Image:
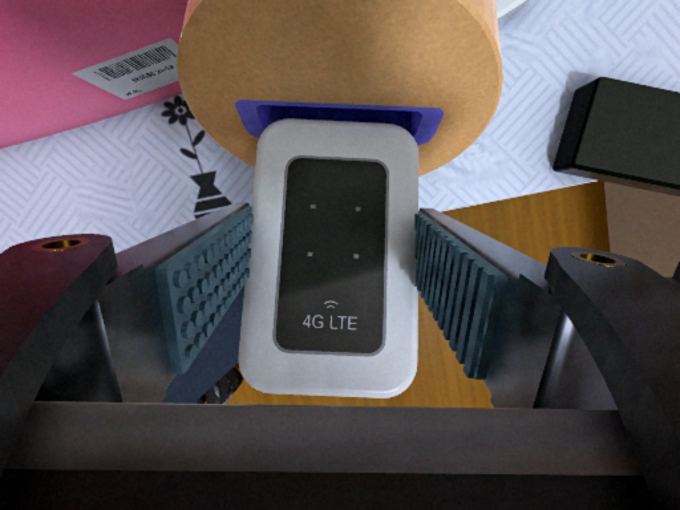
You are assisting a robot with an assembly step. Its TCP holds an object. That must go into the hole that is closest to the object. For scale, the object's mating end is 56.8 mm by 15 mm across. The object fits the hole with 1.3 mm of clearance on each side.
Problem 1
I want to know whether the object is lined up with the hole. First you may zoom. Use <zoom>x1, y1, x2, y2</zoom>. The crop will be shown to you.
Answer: <zoom>140, 90, 560, 510</zoom>
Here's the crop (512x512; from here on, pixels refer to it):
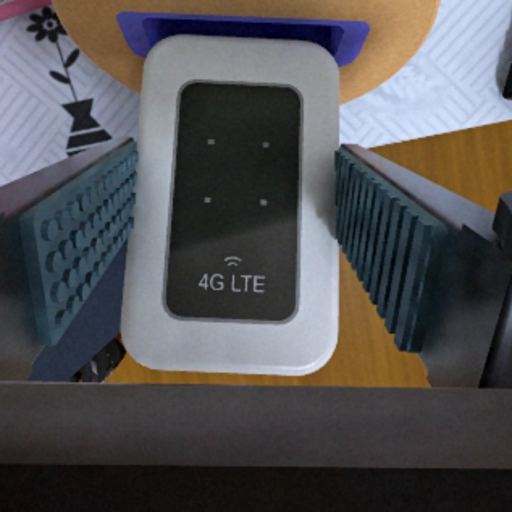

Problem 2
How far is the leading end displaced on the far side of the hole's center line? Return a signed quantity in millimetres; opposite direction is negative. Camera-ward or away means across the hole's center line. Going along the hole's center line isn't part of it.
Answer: 0

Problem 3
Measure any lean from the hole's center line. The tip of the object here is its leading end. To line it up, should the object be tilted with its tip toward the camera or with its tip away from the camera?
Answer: Tilt it 5.1° with its tip away from the camera.

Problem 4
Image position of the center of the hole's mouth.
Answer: (242, 41)

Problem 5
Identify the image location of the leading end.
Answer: (243, 47)

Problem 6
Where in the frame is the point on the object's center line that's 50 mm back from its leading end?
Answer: (235, 209)

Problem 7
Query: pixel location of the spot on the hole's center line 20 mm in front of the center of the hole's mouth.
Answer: (239, 100)

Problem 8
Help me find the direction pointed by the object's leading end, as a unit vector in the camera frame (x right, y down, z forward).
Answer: [0.04, -0.99, 0.16]

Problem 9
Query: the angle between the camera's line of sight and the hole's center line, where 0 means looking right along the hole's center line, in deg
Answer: 53.3°

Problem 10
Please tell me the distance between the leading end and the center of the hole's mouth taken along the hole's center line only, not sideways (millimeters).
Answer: 2 mm

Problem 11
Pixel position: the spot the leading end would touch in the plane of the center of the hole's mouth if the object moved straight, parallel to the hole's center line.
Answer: (243, 41)
